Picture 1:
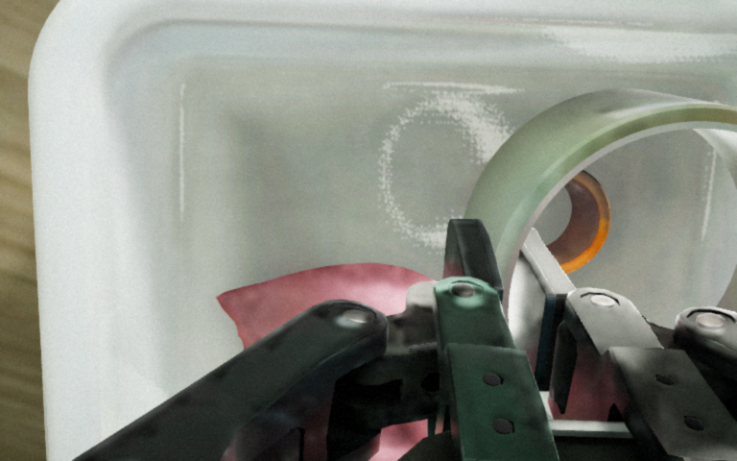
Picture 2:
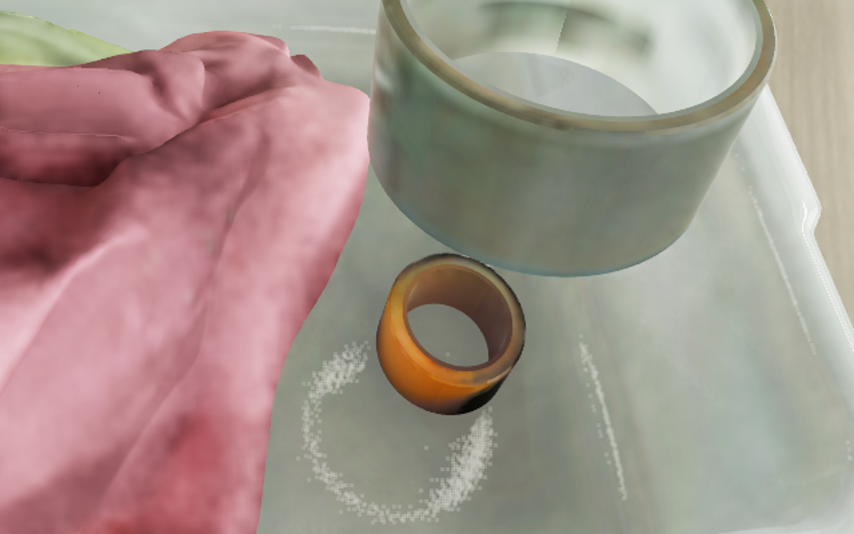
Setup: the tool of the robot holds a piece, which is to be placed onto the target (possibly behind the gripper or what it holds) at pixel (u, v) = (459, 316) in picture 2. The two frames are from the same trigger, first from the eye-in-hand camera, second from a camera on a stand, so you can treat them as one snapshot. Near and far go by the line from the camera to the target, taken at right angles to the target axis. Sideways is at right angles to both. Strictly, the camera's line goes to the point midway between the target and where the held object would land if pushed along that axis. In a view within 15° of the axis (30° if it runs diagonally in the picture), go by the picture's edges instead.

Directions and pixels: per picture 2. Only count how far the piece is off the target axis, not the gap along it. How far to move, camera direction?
12.1 mm toward the camera.
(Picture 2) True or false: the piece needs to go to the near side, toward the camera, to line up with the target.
True
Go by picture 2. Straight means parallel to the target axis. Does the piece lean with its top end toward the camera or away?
away
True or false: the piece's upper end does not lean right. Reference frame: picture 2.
true
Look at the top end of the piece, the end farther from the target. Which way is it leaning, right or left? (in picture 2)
Left
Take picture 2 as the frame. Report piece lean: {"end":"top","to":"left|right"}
{"end":"top","to":"left"}
